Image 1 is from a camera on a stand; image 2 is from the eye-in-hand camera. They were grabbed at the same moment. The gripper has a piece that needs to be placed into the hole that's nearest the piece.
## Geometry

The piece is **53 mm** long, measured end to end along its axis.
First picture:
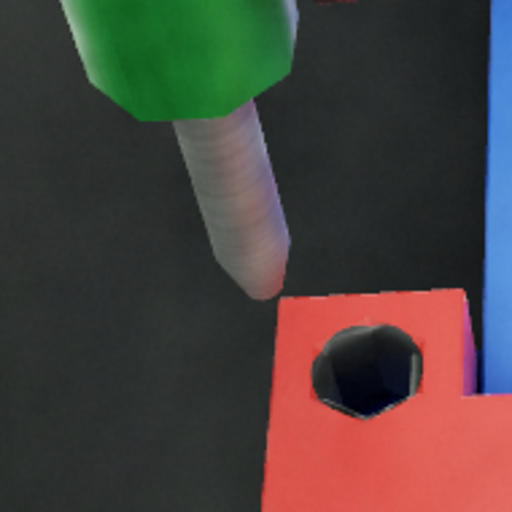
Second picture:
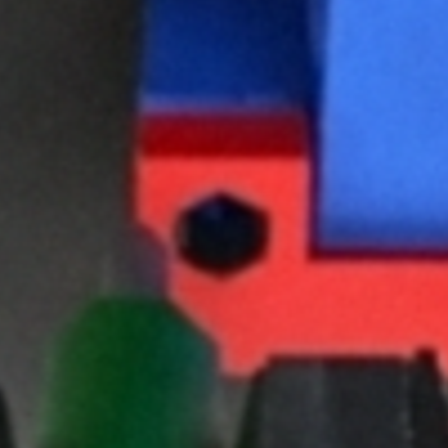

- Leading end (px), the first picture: (264, 288)
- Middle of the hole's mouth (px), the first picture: (367, 368)
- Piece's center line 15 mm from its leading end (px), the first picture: (225, 152)
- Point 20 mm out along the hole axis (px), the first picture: (324, 209)
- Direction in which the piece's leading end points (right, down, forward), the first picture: [0.09, 0.55, 0.83]
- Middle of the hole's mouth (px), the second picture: (221, 234)
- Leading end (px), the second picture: (139, 234)
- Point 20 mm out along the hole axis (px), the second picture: (223, 352)
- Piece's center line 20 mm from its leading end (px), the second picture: (135, 343)
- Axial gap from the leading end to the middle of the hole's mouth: 6.5 mm
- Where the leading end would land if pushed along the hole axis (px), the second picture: (141, 199)
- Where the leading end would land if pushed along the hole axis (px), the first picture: (280, 336)

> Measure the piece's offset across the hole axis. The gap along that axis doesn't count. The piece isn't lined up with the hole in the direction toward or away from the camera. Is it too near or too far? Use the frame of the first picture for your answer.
Too far

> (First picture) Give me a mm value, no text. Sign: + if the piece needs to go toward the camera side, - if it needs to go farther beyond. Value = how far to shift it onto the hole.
5.8

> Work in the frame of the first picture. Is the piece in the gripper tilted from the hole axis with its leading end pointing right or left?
Left

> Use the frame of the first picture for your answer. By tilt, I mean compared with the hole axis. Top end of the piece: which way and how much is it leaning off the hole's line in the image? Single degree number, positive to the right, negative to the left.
1.6°

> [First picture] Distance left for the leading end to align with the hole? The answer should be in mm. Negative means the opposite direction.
-6.2

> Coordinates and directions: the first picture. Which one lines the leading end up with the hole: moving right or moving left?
Right

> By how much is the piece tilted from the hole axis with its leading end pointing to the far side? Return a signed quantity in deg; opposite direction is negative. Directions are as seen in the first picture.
-3.5

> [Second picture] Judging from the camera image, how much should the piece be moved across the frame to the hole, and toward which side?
7.6 mm toward the right

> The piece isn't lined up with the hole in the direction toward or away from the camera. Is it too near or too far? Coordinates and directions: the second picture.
Too near
